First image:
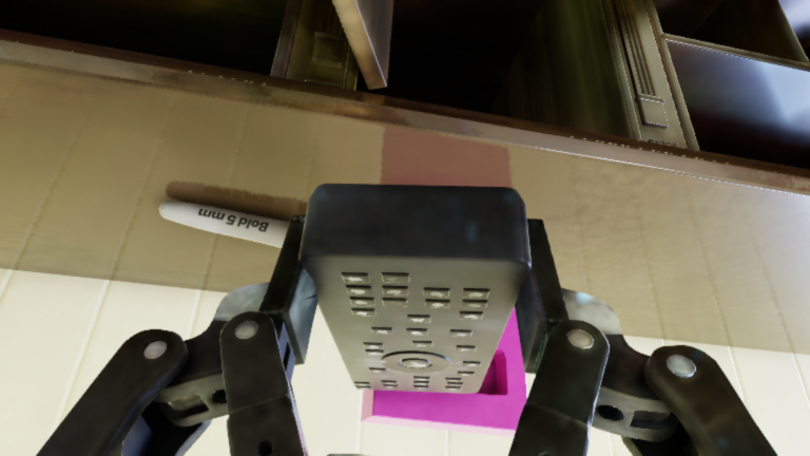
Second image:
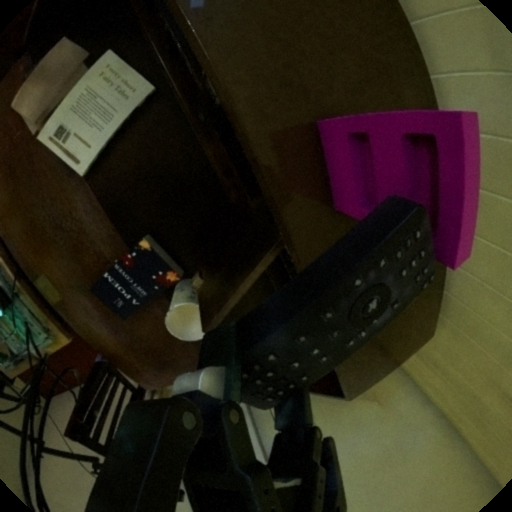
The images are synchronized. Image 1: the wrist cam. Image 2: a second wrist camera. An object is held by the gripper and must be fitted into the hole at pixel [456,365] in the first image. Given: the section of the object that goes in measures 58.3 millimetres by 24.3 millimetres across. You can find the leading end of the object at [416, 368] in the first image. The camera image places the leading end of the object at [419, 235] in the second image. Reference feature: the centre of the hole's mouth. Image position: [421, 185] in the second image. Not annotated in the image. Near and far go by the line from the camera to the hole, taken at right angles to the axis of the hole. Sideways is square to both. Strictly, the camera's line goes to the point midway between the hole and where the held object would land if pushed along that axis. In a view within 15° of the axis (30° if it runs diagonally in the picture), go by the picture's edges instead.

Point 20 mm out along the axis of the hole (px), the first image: [472, 356]
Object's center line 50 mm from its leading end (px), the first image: [416, 333]
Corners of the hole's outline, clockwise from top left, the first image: [403, 334], [505, 349], [508, 397], [400, 383]
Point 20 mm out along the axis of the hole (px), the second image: [399, 194]
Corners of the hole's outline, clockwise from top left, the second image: [400, 132], [436, 134], [436, 240], [406, 225]
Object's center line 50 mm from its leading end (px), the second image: [357, 295]
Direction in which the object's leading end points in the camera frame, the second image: [0.77, -0.63, -0.08]
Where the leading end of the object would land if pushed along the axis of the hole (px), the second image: [429, 229]
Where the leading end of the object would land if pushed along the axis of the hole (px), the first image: [409, 373]

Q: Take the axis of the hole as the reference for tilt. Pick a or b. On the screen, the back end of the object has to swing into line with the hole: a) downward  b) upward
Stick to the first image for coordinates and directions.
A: a

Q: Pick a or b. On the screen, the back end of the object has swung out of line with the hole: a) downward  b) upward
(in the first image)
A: b

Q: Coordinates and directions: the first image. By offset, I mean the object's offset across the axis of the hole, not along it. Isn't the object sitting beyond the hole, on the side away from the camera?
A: No

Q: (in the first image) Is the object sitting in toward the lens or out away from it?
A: in

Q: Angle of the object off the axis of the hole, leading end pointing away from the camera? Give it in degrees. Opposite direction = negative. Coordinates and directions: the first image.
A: 16.3

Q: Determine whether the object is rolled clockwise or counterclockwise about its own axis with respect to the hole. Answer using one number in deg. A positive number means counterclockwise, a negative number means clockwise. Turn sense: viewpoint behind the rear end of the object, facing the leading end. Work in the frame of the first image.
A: -0.2
